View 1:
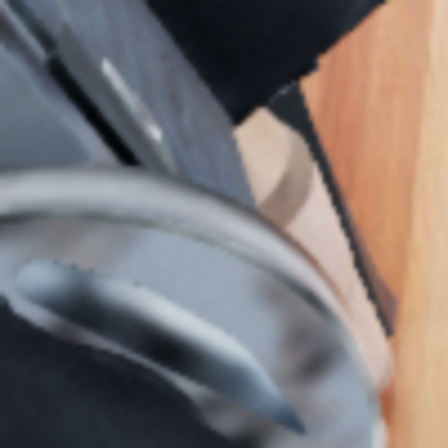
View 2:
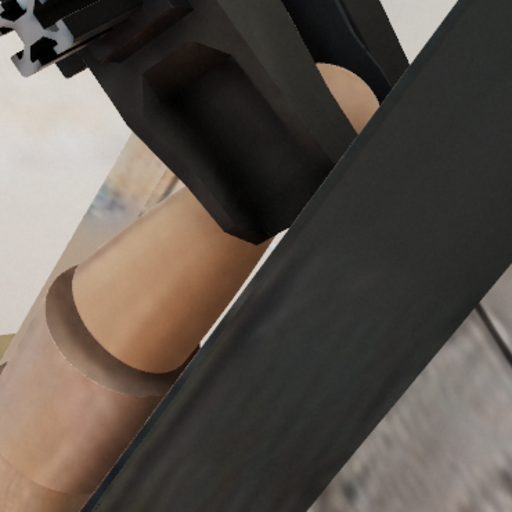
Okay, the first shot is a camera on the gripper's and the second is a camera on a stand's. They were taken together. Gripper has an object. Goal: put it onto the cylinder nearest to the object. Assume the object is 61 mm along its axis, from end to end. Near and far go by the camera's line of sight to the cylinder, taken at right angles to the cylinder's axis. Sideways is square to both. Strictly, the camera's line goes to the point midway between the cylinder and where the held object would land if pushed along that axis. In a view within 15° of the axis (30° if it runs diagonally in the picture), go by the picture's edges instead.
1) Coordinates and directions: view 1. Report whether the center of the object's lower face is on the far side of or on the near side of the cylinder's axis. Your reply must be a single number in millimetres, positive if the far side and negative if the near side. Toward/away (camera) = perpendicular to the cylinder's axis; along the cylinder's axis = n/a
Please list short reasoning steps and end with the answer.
View 1: bottom at (225, 172), cylinder at (231, 183)
View 2: bottom at (130, 313), cylinder at (123, 326)
Let g be the gap along the axis, d the offset away from view 1's camera, and s the offset to the right in view 1
s ≈ -0.1 mm
In view 1 it looks 2.1 mm out along the axis: 0.65 g + 0.76 d = 2.1
In view 2 it looks -0.1 mm across the axis (right is positive): 0.99 d - 0.15 s = -0.1
Solving: g = 3.4 mm, d = -0.1 mm
Answer: -0.1
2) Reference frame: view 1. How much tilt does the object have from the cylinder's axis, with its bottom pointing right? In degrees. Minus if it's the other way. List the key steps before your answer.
Bottom at (225, 172)
10 mm back along its center line: (195, 134)
If it were straight, that would be at (206, 135)
The difference has a component of 9.2 px left
At about 6.21 px/mm, that's 9.2 / 6.21 = 1.5 mm
Its rear end leans asin(1.5 / 10) = 9° that way, so its bottom points right
Answer: 9
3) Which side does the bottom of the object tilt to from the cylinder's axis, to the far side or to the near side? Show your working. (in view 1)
If it were straight, the object would be seen about 41° from end-on
It's seen about 51° from end-on
Its rear end leans 51 - 41 = 10° to the far side, so its bottom points to the near side
Answer: near side
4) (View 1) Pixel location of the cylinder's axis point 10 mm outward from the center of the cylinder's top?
(213, 147)
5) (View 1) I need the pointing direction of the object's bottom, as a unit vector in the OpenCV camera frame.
[0.49, 0.66, 0.57]
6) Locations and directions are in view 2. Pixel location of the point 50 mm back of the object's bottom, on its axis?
(314, 131)
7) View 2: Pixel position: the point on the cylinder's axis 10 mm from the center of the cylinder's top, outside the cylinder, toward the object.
(145, 290)
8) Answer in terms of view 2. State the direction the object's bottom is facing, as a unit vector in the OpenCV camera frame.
[-0.58, 0.61, 0.54]
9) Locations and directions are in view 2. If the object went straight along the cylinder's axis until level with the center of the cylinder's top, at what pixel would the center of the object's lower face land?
(123, 325)
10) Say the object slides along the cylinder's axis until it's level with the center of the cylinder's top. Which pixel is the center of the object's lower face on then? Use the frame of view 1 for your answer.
(231, 184)
